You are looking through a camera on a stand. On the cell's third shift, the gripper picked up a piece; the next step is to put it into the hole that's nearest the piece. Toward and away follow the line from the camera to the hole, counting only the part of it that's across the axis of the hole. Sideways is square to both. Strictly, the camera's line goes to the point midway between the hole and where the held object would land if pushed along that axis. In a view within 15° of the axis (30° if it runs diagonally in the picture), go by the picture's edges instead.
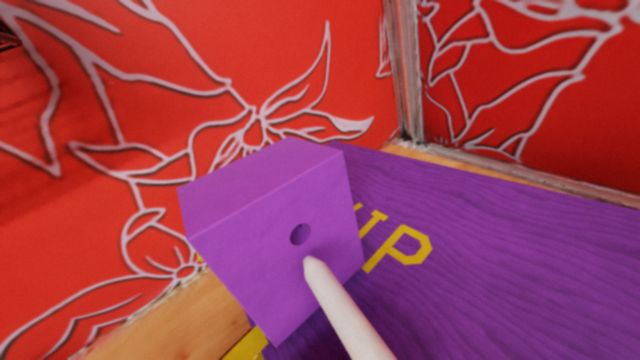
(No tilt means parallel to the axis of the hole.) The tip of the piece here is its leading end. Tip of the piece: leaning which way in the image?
Right

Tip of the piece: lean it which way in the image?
Left

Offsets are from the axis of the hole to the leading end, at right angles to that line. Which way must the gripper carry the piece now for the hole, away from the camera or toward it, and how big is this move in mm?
Toward the camera, 1.4 mm.

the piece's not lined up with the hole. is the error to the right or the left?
to the left

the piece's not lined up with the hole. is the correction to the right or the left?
to the right

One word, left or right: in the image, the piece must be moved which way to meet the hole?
right
